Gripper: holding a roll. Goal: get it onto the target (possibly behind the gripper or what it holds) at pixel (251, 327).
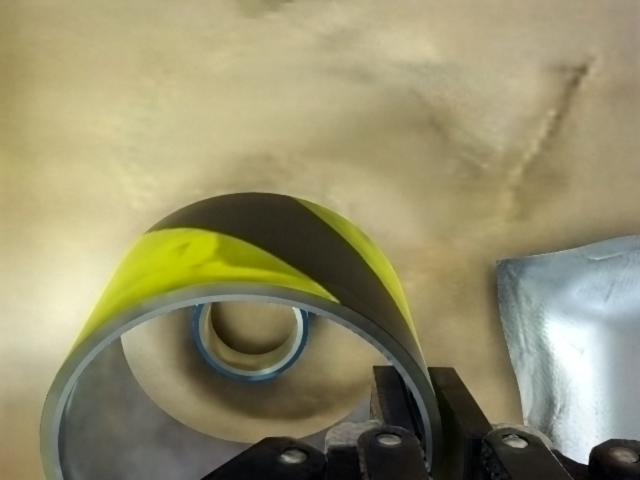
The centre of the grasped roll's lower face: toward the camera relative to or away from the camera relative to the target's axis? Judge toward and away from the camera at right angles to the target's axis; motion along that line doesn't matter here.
toward
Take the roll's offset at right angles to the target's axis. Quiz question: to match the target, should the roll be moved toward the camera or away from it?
Away from it
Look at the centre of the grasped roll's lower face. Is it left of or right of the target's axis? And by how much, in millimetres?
right, 2.3 mm
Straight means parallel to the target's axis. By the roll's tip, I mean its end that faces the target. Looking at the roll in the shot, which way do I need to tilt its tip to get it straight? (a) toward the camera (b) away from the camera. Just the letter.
b
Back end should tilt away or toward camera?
toward
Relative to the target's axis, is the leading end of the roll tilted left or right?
left
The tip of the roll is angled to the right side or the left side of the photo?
It is angled to the left side.
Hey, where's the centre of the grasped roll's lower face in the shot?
(258, 334)
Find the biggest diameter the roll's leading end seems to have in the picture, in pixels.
303 px
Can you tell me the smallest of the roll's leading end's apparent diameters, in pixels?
261 px
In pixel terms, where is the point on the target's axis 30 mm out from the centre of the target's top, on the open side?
(242, 367)
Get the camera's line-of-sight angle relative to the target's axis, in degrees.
20 degrees
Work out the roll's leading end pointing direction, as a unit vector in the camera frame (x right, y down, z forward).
[-0.03, -0.39, 0.92]
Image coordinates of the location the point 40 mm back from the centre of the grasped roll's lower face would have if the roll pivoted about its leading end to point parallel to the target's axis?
(247, 396)
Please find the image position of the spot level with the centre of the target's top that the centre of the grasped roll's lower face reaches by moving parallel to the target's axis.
(259, 324)
